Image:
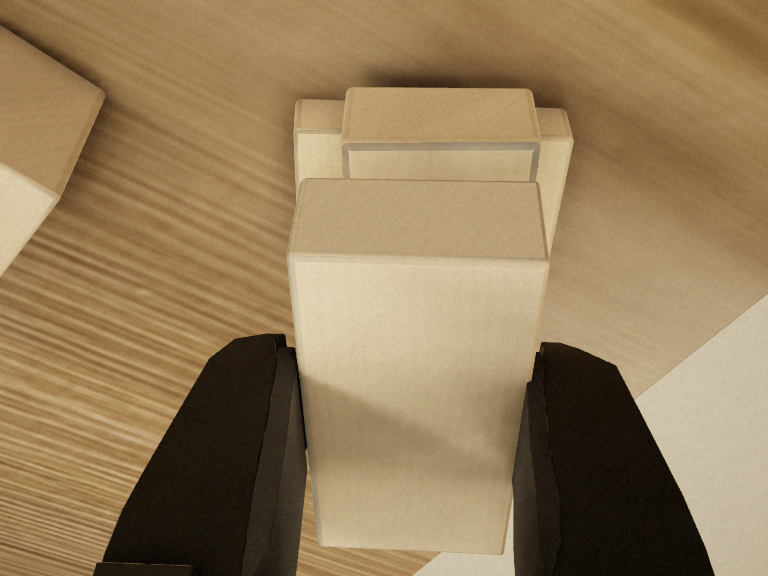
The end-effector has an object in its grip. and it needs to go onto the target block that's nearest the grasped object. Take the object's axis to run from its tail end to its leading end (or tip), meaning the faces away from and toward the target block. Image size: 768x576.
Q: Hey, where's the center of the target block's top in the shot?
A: (435, 295)

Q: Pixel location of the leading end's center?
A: (415, 346)

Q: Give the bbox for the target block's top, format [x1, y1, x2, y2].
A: [338, 141, 544, 412]

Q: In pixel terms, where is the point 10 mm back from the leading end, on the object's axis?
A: (414, 400)

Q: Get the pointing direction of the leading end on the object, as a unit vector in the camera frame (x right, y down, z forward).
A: [0.04, -0.69, 0.72]

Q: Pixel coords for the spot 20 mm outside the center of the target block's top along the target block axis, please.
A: (438, 387)

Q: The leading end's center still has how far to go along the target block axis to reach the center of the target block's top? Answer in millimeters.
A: 19.8 mm

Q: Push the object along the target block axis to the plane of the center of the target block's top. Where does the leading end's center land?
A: (414, 255)

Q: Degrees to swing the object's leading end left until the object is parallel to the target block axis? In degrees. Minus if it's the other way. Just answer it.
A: +1

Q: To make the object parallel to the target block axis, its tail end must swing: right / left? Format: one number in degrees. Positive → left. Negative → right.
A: -1

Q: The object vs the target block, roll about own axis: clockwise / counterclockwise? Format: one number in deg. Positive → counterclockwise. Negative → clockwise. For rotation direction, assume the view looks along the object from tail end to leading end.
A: 0

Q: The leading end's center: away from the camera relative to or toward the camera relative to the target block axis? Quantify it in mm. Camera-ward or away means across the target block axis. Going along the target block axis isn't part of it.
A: 8.9 mm toward

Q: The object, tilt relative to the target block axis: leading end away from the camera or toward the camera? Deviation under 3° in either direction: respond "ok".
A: ok

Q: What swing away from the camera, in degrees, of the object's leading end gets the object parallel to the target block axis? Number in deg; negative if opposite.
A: +1

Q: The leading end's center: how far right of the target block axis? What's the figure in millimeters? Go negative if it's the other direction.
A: -3.3

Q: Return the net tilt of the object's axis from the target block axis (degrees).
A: 1
